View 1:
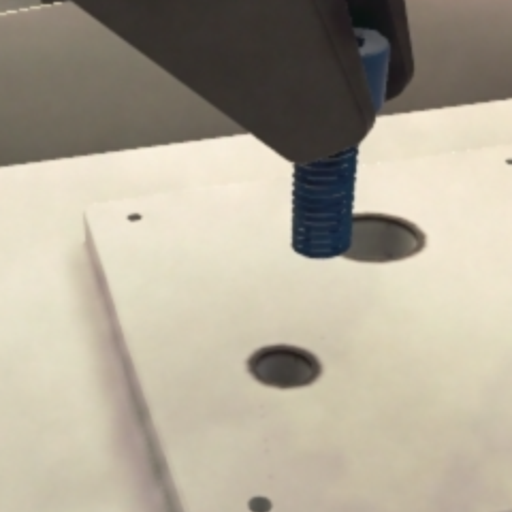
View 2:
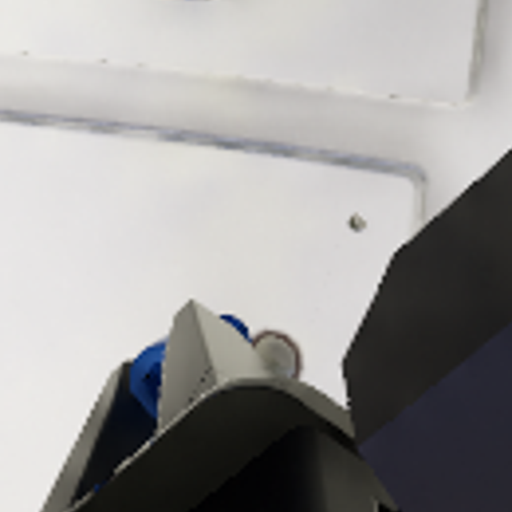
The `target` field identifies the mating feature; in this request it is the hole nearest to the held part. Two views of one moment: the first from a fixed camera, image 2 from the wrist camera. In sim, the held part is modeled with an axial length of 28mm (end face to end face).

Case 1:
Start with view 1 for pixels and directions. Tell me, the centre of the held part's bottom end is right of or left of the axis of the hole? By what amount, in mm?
Right, 4.7 mm

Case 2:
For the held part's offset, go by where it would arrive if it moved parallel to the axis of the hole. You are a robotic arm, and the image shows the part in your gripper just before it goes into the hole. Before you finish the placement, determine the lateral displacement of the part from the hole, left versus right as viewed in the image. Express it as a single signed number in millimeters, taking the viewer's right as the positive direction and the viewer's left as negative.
+4.7 mm

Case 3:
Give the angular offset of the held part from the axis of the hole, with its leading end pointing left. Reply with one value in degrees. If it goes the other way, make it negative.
+1

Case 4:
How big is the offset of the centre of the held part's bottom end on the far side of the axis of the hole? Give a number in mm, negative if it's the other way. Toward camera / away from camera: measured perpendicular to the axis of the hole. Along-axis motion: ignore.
-13.2
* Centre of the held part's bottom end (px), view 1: [320, 246]
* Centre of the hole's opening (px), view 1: [283, 366]
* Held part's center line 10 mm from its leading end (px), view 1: [325, 179]
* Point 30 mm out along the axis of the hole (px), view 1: [288, 203]
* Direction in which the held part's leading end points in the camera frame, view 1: [0.04, 0.82, 0.58]
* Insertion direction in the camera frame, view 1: [0.05, 0.83, 0.56]
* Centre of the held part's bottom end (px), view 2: [229, 335]
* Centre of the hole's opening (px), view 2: [274, 360]
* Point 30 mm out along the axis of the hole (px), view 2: [221, 410]
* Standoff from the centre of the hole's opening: 30.1 mm
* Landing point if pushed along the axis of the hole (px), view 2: [281, 292]
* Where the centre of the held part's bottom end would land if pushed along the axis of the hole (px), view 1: [311, 417]

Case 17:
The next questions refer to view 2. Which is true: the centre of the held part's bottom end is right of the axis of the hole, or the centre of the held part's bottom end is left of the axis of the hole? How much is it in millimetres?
Right, 1.1 mm
